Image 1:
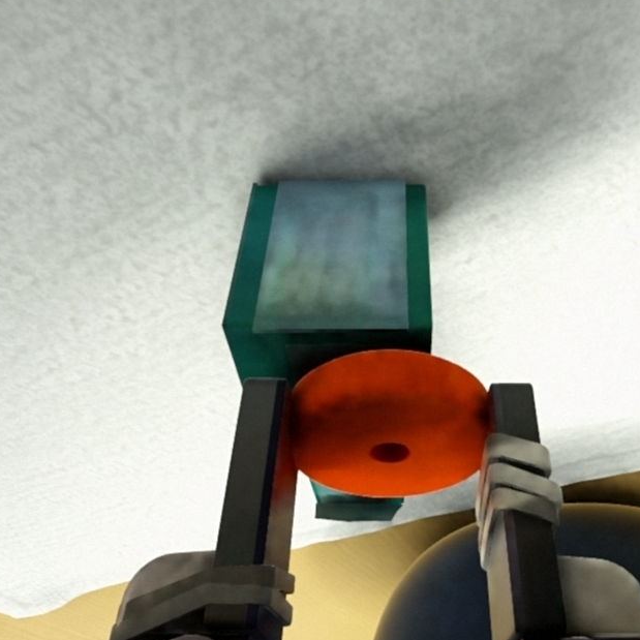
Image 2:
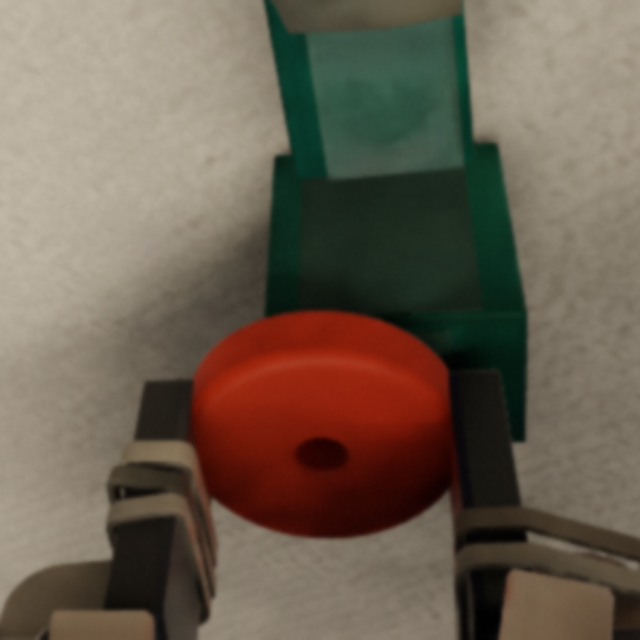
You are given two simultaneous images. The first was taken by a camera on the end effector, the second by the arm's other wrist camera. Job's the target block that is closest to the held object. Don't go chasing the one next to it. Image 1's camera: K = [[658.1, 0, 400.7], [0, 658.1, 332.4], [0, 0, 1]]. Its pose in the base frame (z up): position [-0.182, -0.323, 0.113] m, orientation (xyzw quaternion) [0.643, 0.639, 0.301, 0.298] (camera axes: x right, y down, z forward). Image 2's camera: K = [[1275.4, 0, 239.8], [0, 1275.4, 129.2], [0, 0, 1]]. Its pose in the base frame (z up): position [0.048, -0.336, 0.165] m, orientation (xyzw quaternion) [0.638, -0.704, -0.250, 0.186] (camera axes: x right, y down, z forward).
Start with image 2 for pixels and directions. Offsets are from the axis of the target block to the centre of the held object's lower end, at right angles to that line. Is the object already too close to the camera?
Yes
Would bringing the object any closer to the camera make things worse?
Yes
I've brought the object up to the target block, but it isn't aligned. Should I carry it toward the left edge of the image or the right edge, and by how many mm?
The right edge, 10 mm
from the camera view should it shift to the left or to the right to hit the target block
to the right
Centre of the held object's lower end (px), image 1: (389, 407)
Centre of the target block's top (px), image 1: (333, 375)
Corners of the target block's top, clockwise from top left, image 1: (221, 329), (432, 327), (427, 414), (250, 416)
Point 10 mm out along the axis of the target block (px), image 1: (329, 423)
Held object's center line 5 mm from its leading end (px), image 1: (389, 431)
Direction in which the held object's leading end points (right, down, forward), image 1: [-0.02, -0.77, 0.64]
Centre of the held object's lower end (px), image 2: (323, 402)
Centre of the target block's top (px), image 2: (398, 392)
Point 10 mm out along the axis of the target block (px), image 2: (401, 449)
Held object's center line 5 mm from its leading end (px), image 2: (322, 430)
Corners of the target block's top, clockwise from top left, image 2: (263, 330), (526, 318), (524, 450), (283, 458)
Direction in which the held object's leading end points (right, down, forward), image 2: [0.07, -0.58, 0.81]
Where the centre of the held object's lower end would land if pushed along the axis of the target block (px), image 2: (323, 377)
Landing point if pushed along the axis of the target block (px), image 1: (389, 386)
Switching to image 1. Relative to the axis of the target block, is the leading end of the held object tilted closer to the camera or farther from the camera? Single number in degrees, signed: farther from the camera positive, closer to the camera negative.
0
